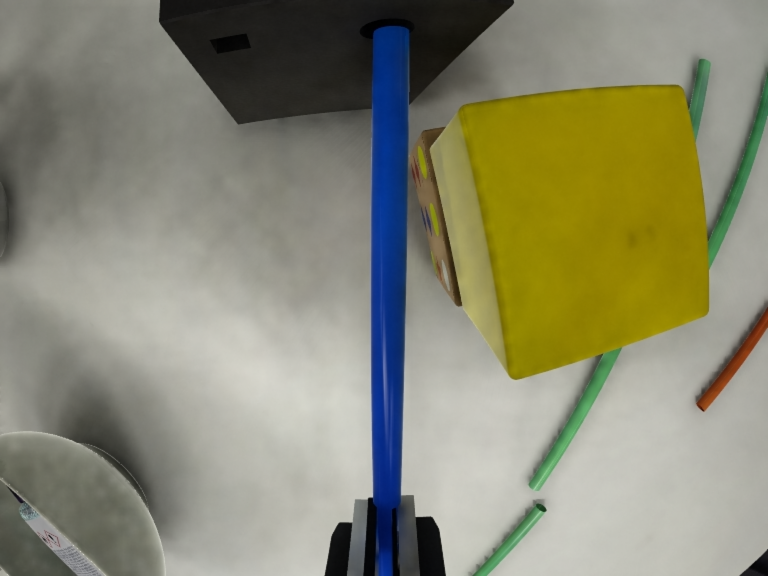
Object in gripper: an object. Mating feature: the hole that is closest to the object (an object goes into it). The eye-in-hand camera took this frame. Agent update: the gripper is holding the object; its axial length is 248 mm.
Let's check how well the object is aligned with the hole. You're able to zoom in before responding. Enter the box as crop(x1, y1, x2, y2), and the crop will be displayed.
crop(310, 0, 450, 140)
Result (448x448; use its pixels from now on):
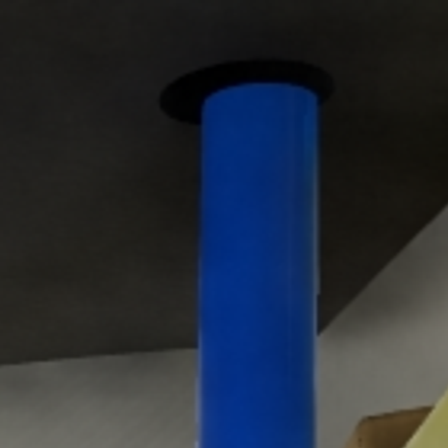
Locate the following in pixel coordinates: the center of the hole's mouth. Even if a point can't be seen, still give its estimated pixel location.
[247, 94]
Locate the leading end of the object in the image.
[260, 100]
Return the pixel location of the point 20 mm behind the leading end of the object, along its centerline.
[261, 360]
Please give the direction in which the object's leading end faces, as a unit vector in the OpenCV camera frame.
[0.00, -0.97, -0.23]
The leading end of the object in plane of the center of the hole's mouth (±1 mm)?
Yes
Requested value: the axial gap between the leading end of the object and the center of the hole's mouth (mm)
0.6 mm
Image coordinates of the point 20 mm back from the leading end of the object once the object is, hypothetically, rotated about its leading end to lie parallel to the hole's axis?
[293, 357]
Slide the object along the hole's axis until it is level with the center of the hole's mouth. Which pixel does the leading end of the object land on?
[259, 93]
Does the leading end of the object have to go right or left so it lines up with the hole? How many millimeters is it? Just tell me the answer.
Left, 0.9 mm
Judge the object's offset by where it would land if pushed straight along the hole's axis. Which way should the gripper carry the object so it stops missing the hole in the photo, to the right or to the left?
It should carry it to the left.
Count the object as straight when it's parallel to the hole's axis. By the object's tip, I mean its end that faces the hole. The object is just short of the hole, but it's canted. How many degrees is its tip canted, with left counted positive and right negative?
-6°
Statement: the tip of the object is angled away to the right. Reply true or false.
true
